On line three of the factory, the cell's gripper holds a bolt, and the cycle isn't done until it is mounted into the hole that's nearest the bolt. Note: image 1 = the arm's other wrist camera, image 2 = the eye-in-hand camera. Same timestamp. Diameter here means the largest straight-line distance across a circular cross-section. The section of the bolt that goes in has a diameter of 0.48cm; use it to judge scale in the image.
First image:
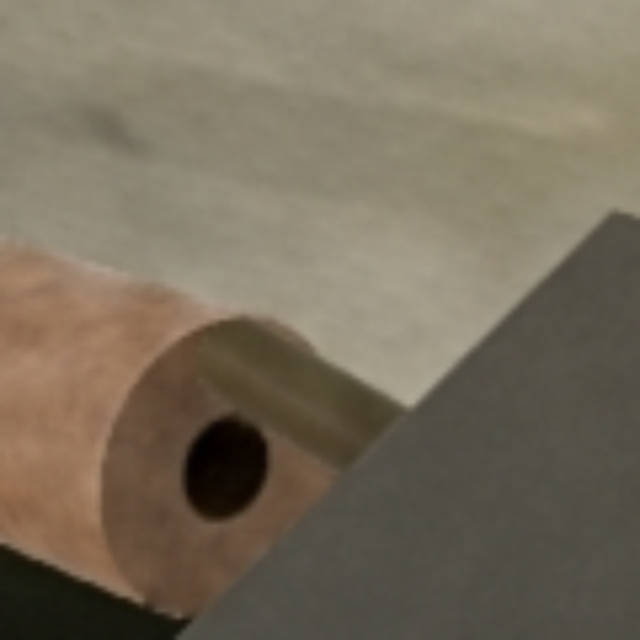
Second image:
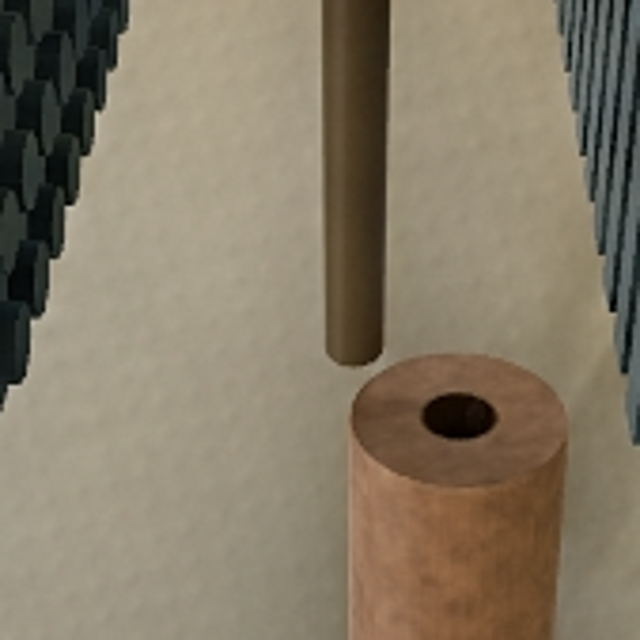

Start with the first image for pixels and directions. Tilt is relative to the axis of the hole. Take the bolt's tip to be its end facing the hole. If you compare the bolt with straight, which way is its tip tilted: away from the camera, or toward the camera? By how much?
Away from the camera, 4 degrees
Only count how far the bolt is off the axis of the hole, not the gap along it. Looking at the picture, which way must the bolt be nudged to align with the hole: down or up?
Down
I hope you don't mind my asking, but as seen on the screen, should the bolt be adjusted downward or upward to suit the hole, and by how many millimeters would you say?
Downward, 6 mm
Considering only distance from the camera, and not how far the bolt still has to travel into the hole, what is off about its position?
It is too close to the camera
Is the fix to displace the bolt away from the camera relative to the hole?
Yes
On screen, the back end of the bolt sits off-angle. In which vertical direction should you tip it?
Up
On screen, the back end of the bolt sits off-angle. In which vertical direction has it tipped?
Down
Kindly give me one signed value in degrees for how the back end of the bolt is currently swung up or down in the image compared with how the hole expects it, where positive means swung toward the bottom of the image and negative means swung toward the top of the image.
+8°
